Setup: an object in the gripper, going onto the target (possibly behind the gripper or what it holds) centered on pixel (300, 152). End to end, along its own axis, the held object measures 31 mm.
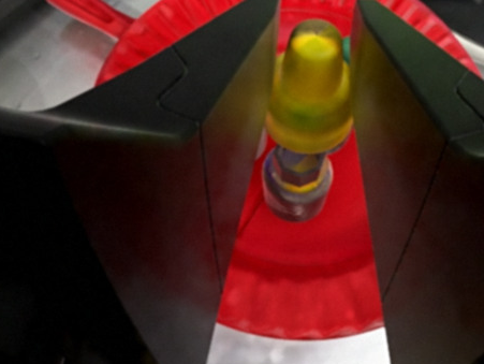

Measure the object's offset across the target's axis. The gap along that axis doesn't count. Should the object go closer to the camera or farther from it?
Farther
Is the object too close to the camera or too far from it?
Too close
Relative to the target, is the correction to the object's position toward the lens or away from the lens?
Away from the lens
